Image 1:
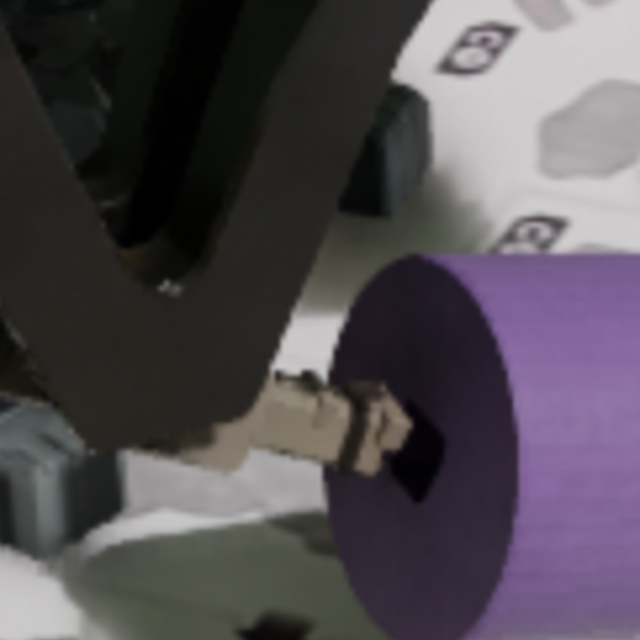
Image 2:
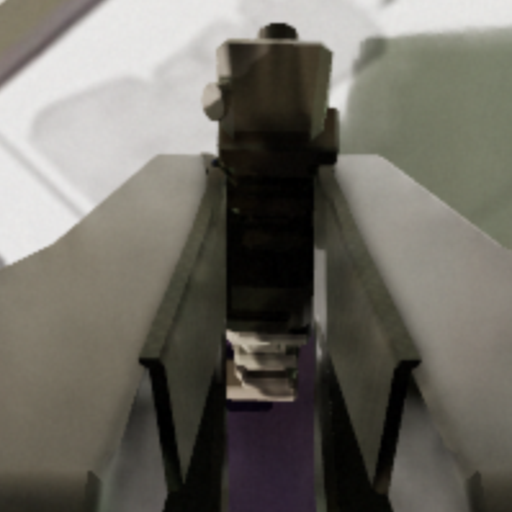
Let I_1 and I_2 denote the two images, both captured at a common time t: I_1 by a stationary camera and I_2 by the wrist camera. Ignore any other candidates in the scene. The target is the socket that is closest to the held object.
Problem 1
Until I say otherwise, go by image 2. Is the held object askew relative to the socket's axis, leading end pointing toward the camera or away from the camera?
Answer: away
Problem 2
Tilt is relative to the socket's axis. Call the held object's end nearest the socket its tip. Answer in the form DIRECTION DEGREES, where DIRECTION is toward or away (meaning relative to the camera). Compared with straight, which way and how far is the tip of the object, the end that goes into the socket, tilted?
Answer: away 13.3
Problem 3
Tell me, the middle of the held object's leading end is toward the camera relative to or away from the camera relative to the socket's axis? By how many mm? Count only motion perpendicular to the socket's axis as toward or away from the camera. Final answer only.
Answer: toward, 0.6 mm
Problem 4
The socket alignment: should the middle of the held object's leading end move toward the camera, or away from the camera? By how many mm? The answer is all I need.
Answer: away, 0.6 mm
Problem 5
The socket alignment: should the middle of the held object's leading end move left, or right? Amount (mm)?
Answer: left, 2.4 mm
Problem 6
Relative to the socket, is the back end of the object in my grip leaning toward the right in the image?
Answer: Yes
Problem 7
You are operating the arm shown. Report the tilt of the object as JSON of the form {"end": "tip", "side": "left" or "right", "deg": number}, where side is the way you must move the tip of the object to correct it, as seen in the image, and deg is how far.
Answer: {"end": "tip", "side": "right", "deg": 2.5}
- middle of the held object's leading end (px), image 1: (382, 436)
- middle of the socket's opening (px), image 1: (417, 455)
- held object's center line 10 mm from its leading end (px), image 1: (278, 411)
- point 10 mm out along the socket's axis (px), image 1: (308, 459)
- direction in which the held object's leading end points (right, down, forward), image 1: [0.78, 0.18, 0.60]
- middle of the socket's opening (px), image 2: (234, 378)
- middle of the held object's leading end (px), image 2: (261, 366)
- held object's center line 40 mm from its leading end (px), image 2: (266, 118)
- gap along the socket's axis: 2.1 mm
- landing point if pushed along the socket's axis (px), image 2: (262, 381)
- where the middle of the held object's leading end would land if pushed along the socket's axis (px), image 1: (404, 435)
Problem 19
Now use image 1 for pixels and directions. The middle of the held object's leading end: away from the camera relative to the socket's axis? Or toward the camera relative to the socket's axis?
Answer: away
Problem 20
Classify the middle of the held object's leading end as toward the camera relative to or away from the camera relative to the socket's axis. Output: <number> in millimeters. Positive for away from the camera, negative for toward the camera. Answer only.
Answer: 1.9
